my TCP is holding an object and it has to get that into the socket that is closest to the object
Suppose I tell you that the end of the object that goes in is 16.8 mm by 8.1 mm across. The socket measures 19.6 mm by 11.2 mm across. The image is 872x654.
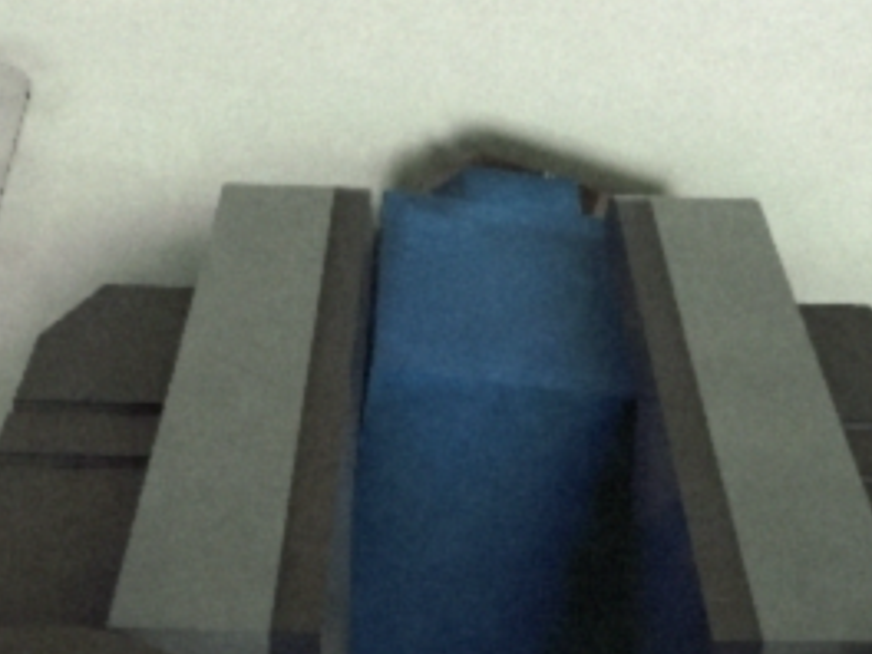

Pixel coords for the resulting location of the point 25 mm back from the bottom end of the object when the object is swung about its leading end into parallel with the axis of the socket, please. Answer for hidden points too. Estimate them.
(483, 593)

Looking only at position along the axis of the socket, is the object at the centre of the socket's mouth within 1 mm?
Yes

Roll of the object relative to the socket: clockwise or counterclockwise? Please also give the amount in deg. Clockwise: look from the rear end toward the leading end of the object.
Counterclockwise, 9.8 degrees

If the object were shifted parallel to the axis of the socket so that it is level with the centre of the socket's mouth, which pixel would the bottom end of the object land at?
(478, 306)

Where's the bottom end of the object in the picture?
(478, 312)

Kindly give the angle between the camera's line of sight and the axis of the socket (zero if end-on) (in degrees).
28.9 degrees

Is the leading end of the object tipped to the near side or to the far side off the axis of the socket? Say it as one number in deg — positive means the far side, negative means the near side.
+0.9

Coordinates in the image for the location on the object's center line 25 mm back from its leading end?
(484, 585)

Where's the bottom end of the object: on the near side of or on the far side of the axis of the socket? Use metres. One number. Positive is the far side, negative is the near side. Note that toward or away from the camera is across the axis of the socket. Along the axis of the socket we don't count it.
-0.0018

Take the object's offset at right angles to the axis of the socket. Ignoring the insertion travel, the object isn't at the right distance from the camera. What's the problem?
It's too close to the camera.

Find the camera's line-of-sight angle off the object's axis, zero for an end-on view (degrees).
27.4 degrees

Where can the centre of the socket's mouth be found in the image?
(482, 336)

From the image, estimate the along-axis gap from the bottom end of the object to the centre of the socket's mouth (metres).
0.0007 m

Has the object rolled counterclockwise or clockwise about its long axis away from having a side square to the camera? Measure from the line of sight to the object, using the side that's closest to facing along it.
Clockwise
